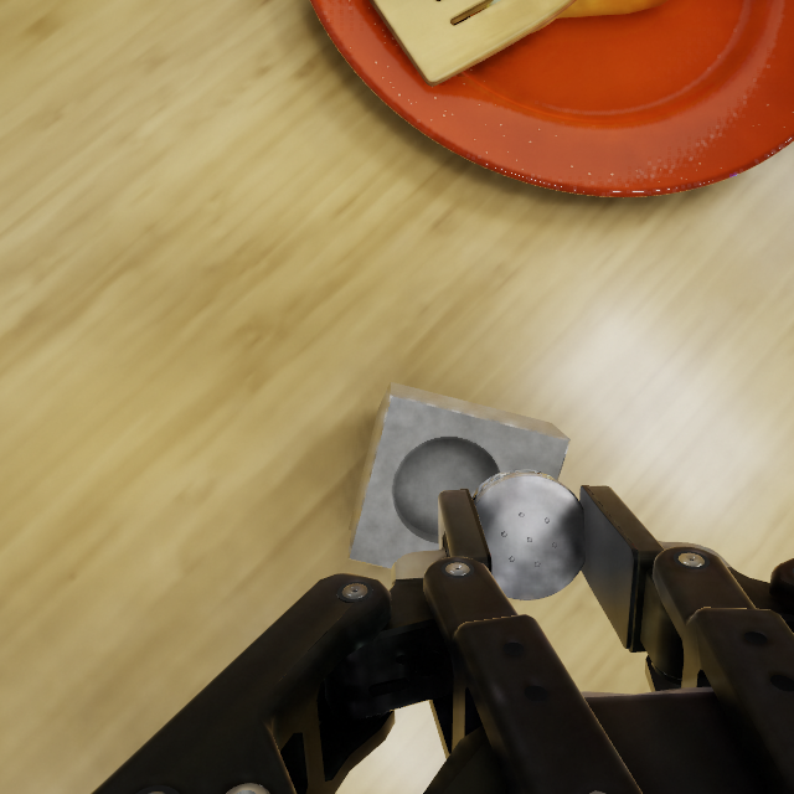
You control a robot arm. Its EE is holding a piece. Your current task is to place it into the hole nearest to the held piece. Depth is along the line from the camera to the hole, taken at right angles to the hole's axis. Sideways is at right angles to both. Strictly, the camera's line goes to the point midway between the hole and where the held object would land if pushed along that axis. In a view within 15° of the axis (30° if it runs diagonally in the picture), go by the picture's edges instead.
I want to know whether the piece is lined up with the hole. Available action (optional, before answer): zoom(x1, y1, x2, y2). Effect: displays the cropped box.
zoom(350, 370, 670, 690)
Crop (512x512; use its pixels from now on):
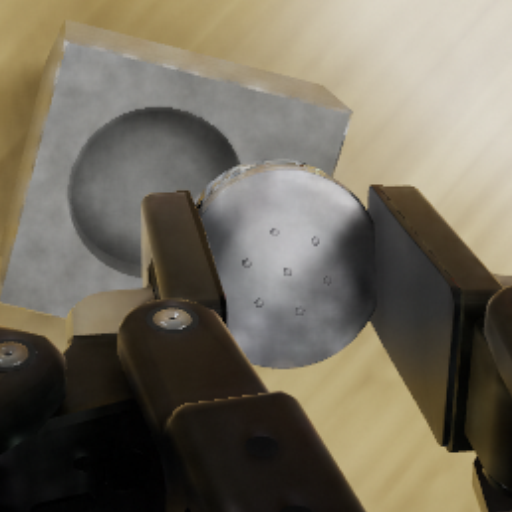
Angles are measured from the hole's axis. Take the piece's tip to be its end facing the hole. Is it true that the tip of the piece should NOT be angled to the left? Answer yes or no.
yes
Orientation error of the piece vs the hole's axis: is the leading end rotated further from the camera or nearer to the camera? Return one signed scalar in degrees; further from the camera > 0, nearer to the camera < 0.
8
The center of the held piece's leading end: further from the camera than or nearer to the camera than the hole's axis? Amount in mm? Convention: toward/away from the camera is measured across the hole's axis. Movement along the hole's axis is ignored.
6 mm further
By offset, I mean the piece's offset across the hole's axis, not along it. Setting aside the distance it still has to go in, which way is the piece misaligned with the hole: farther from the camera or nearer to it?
Farther
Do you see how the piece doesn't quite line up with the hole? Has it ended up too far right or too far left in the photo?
It's ended up too far right.
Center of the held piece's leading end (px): [273, 256]
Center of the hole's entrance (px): [156, 194]
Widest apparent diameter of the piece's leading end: 197 px
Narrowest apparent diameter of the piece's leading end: 192 px
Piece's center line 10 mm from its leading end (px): [287, 271]
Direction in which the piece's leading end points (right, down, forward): [-0.02, -0.02, 1.00]
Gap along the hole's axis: 31 mm
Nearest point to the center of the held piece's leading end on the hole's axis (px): [173, 255]
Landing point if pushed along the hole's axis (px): [240, 195]
